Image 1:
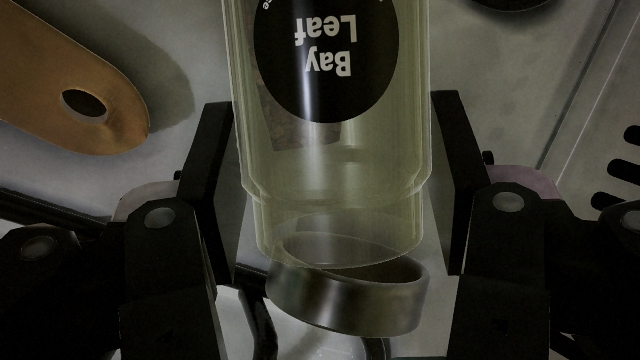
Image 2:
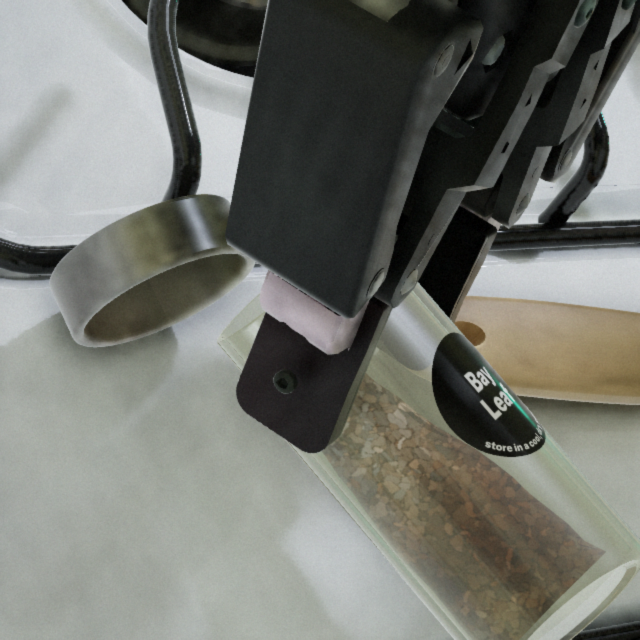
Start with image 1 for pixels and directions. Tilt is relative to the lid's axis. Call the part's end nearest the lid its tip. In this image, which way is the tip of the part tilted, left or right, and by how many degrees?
Right, 15 degrees
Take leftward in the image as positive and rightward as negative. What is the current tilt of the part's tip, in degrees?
-15°
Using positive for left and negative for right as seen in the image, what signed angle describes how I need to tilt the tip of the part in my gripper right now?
15°
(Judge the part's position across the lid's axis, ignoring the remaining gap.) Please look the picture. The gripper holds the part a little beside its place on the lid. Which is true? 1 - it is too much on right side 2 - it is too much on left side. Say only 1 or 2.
2
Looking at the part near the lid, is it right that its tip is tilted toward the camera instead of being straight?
No
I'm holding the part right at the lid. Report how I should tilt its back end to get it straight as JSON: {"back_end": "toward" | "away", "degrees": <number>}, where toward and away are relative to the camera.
{"back_end": "away", "degrees": 8}
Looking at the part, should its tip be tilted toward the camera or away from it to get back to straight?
toward
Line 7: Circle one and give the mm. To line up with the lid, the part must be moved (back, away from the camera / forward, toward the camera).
Back, away from the camera, 26 mm
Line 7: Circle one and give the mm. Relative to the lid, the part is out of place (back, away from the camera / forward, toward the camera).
Forward, toward the camera, 26 mm
